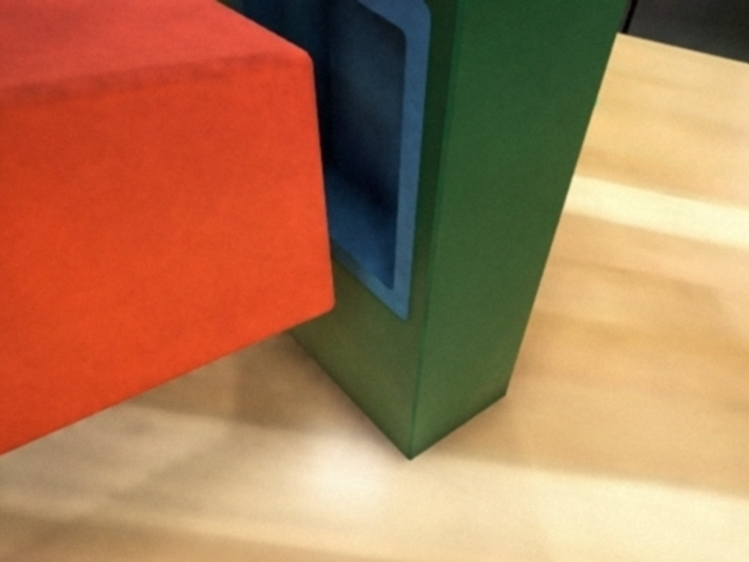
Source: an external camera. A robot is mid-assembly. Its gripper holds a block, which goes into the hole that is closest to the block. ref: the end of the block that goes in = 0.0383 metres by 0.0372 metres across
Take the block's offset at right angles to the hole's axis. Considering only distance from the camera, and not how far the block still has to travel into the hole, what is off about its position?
It is too far from the camera

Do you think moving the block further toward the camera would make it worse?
No

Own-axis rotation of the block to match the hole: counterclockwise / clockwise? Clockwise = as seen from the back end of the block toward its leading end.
Clockwise

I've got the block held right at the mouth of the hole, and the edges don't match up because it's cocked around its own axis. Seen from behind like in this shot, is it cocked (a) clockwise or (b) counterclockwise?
b

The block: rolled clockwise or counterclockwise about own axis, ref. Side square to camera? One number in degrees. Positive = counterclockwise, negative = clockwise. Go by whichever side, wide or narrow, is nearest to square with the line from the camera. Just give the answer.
-26

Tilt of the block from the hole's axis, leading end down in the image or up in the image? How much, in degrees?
1 degree down

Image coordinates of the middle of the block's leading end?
(260, 150)

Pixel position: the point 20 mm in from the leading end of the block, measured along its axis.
(120, 182)

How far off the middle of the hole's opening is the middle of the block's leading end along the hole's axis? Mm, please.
7.7 mm

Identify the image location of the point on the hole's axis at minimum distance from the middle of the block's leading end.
(273, 135)

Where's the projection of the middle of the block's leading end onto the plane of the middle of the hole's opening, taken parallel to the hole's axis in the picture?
(304, 139)

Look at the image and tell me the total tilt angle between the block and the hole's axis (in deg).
1
